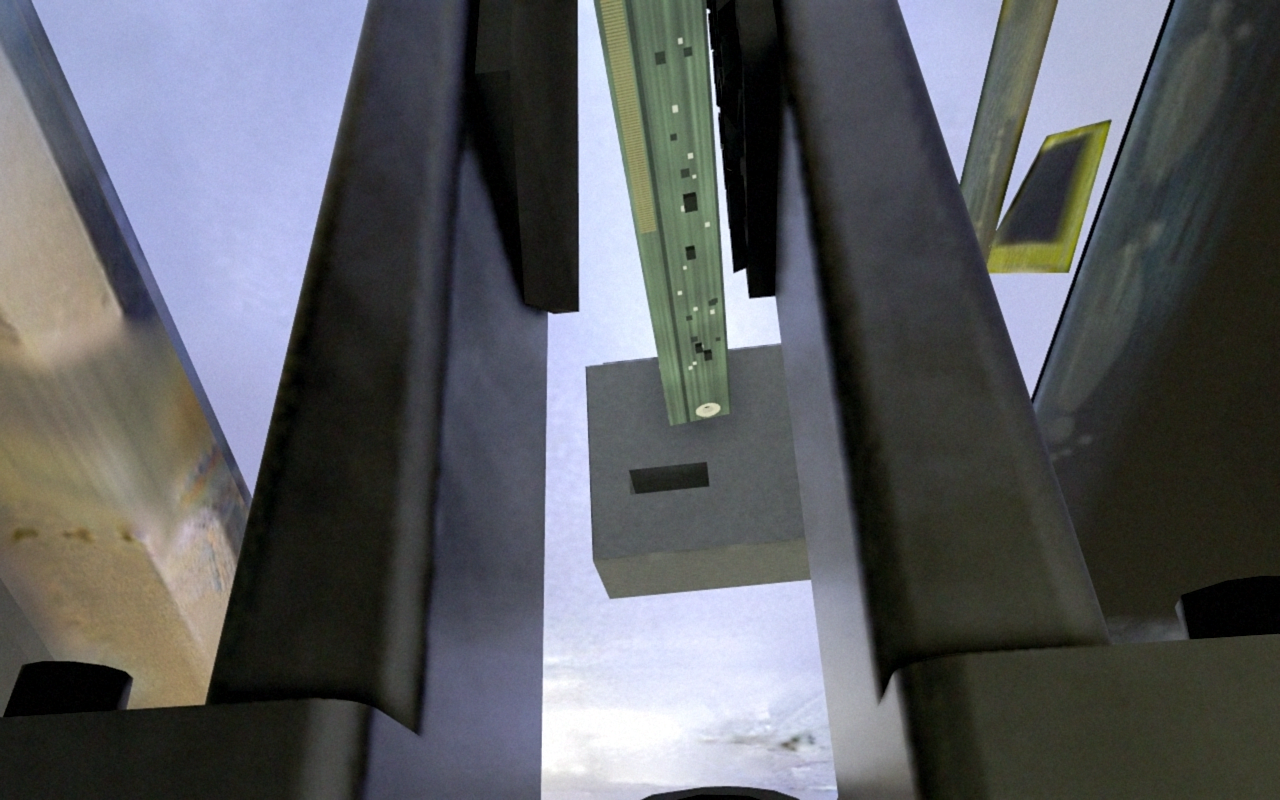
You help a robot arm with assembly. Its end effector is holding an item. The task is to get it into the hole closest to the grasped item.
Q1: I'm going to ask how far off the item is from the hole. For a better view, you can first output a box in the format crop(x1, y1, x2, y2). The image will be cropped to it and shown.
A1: crop(580, 280, 850, 550)
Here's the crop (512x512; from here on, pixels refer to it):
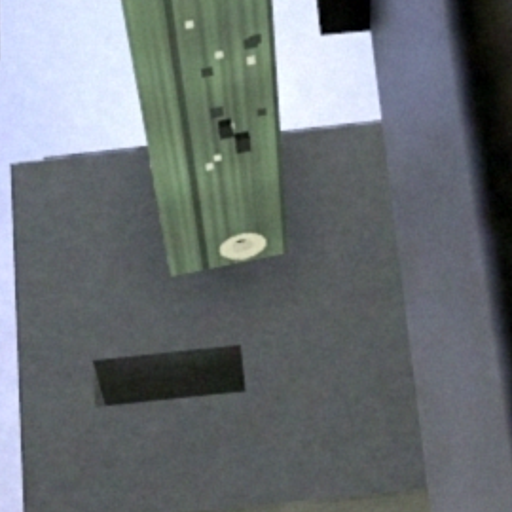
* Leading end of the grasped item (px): (228, 260)
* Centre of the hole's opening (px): (168, 375)
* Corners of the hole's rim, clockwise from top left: (92, 360), (241, 344), (245, 391), (94, 407)
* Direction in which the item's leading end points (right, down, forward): [0.11, 0.49, 0.86]
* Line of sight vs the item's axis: 28.6°
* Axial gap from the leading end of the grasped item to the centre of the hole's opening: 24 mm
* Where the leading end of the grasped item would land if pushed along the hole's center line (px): (241, 360)
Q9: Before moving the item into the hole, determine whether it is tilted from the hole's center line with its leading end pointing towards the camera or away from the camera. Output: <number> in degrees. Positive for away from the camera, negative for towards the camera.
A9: 0.3
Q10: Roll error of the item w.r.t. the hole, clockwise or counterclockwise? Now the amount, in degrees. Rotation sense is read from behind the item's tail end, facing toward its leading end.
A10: Counterclockwise, 6.0°
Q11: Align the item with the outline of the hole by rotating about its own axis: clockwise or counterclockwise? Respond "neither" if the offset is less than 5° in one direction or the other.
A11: Clockwise
